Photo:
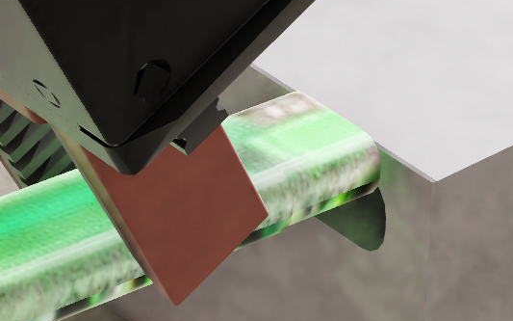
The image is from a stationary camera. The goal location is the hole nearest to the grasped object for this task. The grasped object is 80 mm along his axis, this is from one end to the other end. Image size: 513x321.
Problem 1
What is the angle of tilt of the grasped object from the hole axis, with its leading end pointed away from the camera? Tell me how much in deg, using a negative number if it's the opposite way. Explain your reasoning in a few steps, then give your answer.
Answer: If it were straight, the grasped object would be seen about 56° from end-on
It's seen about 54° from end-on
Its back end leans 56 - 54 = 2° toward the camera, so its leading end points away from the camera
=> 2
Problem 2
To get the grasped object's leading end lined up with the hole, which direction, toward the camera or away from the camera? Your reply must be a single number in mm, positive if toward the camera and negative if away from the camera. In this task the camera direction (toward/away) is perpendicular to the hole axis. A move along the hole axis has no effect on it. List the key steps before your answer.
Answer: Leading end at (332, 142), hole at (328, 186)
Gap along the axis ≈ 1.5 mm
Pushed straight in, it lands at (339, 138)
Its miss has a component of 30.0 px toward the camera
Scale that way ≈ 3.68 px/mm
Offset = 30.0 / 3.68 = 8.2 mm
=> -8.2
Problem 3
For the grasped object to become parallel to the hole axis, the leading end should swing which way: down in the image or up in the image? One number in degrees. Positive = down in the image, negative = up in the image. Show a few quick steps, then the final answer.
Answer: Leading end at (332, 142)
50 mm back along its center line: (69, 243)
If it were straight, that would be at (69, 262)
The difference has a component of 17.1 px up in the image
At about 7.0 px/mm, that's 17.1 / 7.0 = 2.4 mm
Its back end leans asin(2.4 / 50) = 3° that way, so its leading end points down in the image
=> -3
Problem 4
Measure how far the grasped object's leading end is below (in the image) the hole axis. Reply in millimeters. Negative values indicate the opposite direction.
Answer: -5.9
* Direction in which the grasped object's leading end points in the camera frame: [0.73, -0.30, 0.62]
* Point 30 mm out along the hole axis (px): (176, 257)
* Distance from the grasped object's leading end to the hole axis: 10.1 mm
